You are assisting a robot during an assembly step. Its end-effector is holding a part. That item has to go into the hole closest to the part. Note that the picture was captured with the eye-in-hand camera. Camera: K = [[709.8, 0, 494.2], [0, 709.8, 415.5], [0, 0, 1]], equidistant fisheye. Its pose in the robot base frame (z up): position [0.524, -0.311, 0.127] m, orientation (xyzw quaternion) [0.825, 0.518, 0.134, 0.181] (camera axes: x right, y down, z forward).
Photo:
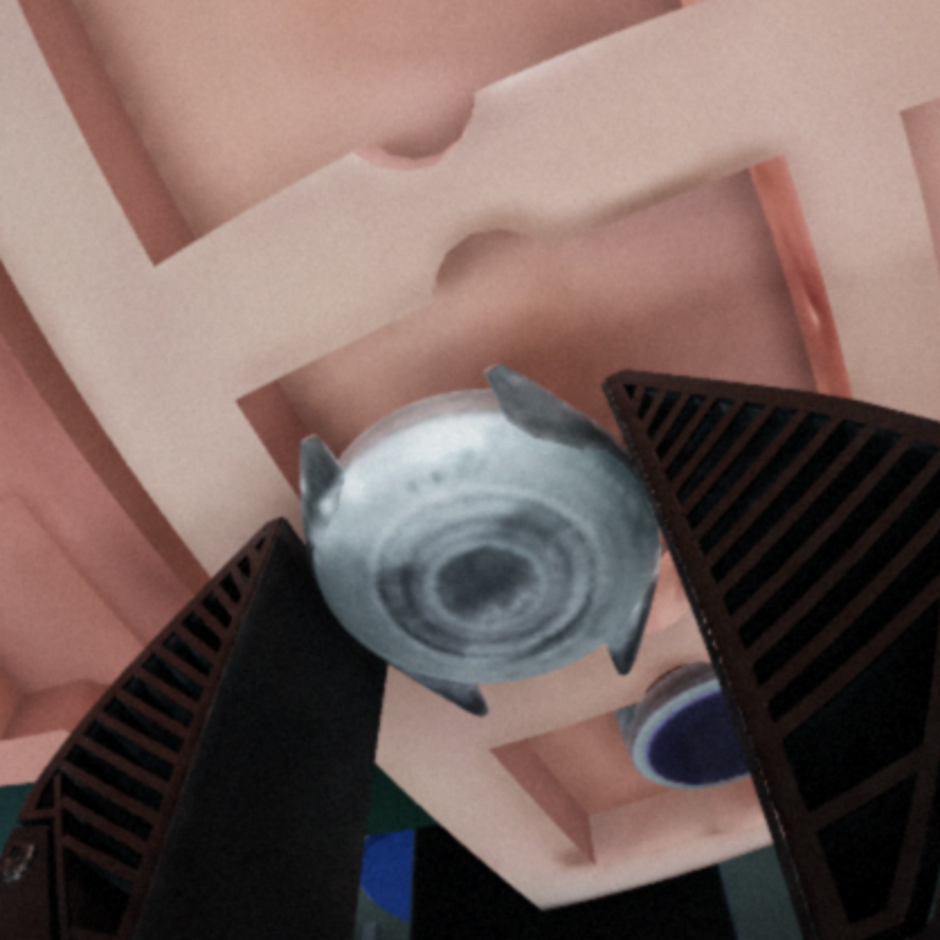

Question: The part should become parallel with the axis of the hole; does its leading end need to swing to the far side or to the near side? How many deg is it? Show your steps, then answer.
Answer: If it were straight, the part would be seen about 35° from end-on
It's seen about 38° from end-on
Its rear end leans 38 - 35 = 3° to the far side, so its leading end points to the near side
So: far side, 3 deg
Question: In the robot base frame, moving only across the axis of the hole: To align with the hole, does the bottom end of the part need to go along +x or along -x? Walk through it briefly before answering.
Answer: Move right ≈ 14.9 mm, along [0.27, 0.96, 0.00]
Move to the far side ≈ -1.0 mm, along [0.96, -0.27, 0.00]
x: 14.9 × 0.27 + -1.0 × 0.96 = 3.1 mm
So: +x
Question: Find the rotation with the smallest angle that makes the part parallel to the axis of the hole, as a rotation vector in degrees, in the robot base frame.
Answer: [0, -2, 0]
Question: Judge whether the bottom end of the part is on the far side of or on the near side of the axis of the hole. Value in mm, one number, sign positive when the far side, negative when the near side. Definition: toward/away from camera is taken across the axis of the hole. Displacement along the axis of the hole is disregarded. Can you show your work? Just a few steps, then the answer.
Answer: Leading end at (484, 532), hole at (587, 460)
Gap along the axis ≈ 11.7 mm
Pushed straight in, it lands at (483, 484)
Its miss has a component of 6.3 px to the far side
Scale that way ≈ 6.14 px/mm
Offset = 6.3 / 6.14 = 1.0 mm
So: 1.0
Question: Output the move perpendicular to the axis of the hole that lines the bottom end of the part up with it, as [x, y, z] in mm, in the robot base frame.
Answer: [3.1, 14.6, 0.0]
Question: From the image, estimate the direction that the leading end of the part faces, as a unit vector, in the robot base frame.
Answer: [-0.04, 0.01, -1.00]
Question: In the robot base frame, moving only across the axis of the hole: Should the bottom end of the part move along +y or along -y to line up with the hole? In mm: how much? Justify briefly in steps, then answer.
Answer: Move right ≈ 14.9 mm, along [0.27, 0.96, 0.00]
Move to the far side ≈ -1.0 mm, along [0.96, -0.27, 0.00]
y: 14.9 × 0.96 + -1.0 × -0.27 = 14.6 mm
So: +y, 14.6 mm
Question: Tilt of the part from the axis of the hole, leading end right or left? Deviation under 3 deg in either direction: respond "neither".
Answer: neither
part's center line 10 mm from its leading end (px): (487, 585)
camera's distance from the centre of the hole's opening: 9.9 cm
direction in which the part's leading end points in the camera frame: [-0.04, -0.47, 0.88]
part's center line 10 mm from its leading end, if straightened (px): (486, 582)
